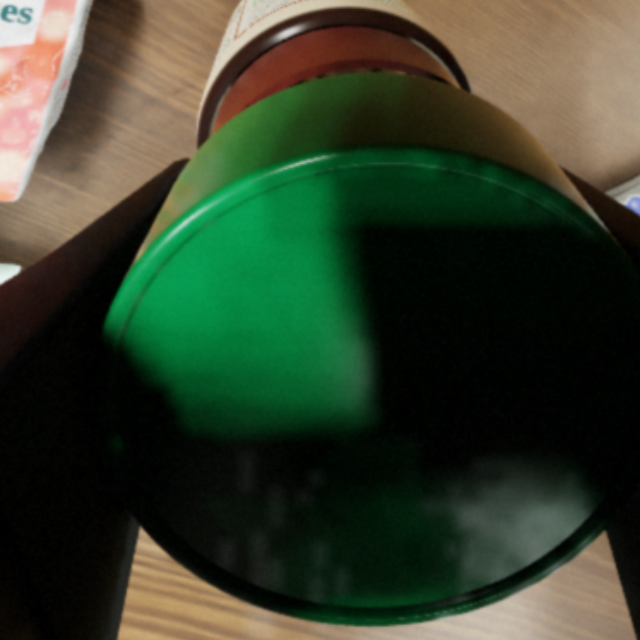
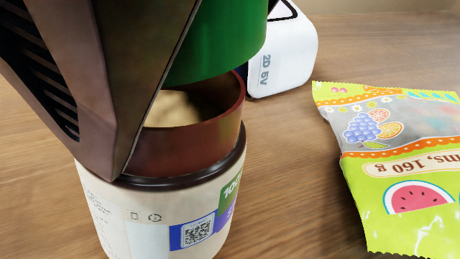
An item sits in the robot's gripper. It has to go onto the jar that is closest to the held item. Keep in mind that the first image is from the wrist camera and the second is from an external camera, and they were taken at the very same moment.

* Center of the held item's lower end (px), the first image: (370, 276)
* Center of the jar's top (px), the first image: (356, 202)
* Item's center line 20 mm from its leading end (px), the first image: (381, 410)
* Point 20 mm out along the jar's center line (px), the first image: (377, 290)
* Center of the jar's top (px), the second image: (163, 80)
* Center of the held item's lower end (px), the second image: (159, 31)
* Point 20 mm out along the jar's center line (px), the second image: (161, 23)
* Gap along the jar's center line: 1.75 cm
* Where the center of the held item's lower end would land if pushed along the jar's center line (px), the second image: (161, 80)
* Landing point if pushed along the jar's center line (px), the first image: (353, 201)

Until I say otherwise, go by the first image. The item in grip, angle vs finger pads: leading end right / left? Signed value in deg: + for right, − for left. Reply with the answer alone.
0

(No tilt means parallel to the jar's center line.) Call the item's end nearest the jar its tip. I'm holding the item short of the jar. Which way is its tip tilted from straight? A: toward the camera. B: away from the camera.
B

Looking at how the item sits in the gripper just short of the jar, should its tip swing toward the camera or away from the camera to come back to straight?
Its tip should swing 5° toward the camera.

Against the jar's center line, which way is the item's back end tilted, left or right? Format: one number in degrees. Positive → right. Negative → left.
-6

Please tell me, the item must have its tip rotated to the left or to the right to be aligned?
To the left.
